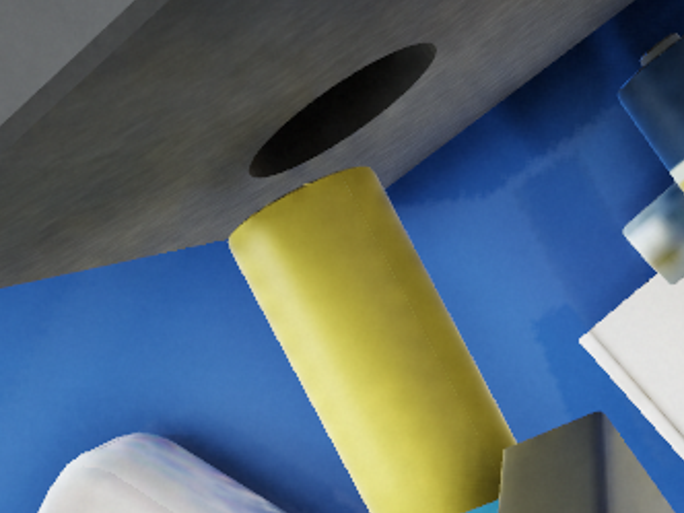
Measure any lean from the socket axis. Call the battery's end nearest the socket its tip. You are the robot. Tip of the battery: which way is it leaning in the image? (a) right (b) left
a

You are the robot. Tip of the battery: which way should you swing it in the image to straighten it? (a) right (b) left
b

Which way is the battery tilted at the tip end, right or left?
Right

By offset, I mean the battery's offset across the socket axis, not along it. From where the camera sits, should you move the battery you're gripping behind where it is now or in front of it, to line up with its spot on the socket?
Behind

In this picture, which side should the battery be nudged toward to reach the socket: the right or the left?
It should be nudged toward the right.
